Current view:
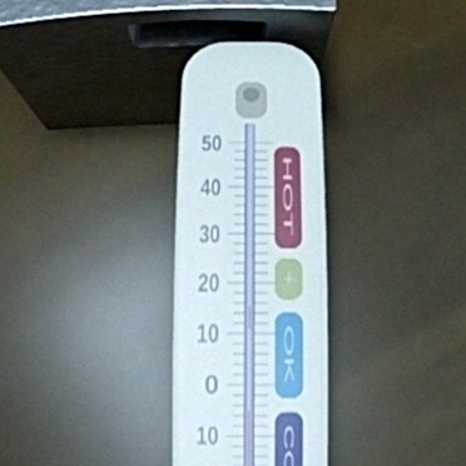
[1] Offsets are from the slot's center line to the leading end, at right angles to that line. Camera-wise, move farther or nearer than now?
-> Nearer
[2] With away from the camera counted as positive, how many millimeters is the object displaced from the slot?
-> 2.9 mm
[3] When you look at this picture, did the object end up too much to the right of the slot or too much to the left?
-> right
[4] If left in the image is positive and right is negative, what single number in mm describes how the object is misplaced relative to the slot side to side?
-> -12.4 mm
